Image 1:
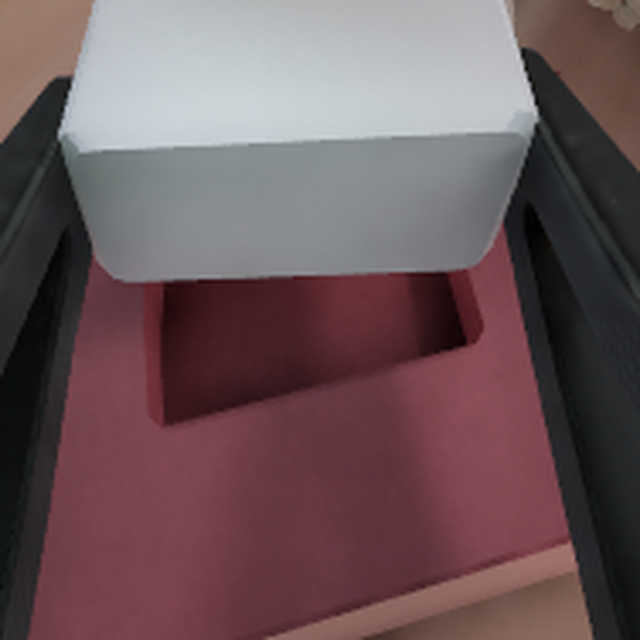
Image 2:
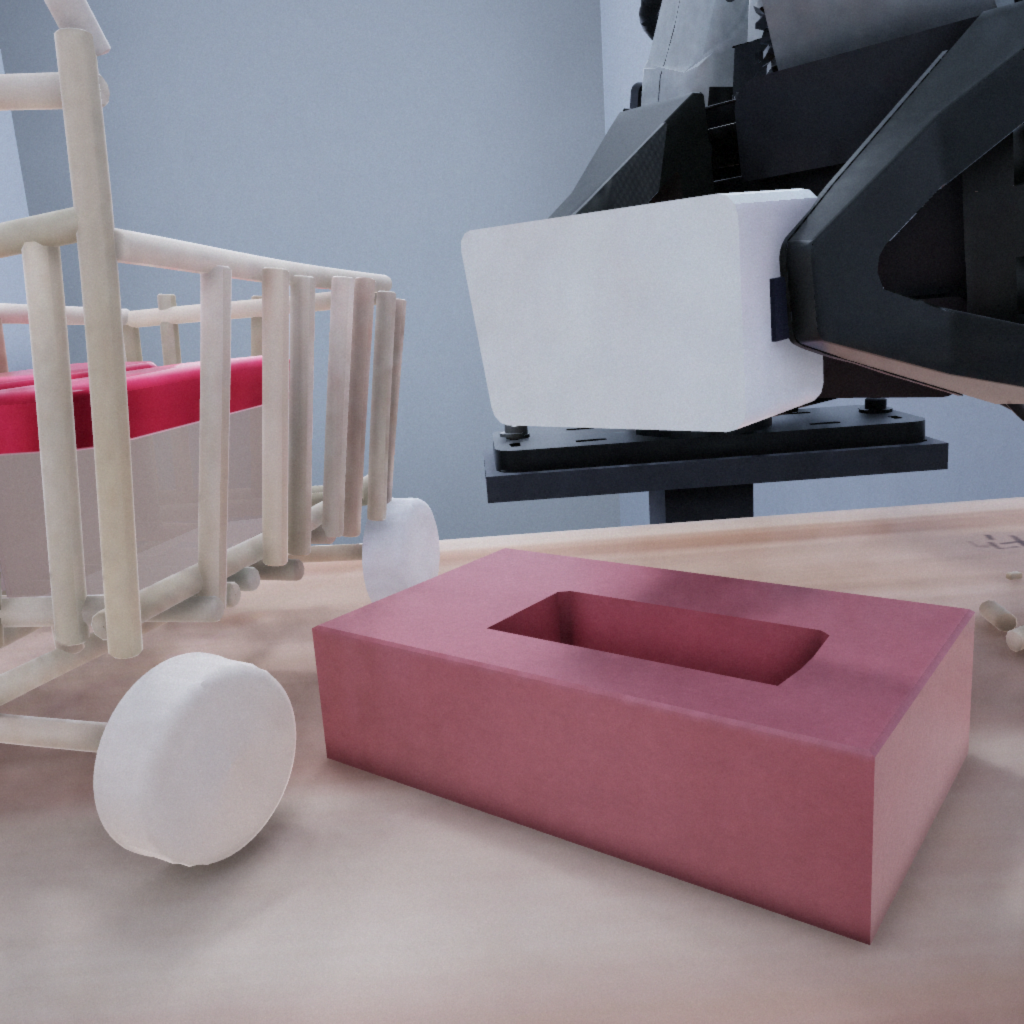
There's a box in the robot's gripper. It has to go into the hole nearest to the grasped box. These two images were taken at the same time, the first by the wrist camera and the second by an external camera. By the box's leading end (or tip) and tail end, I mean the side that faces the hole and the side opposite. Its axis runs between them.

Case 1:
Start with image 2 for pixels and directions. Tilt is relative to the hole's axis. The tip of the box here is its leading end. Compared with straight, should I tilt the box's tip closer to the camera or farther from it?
Closer to the camera.
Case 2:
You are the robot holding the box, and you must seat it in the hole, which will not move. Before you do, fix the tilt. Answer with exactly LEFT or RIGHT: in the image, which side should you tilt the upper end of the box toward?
RIGHT
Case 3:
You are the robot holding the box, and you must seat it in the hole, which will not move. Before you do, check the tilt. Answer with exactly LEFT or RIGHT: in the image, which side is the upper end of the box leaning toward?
LEFT
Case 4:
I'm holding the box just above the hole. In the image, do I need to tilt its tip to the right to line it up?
No
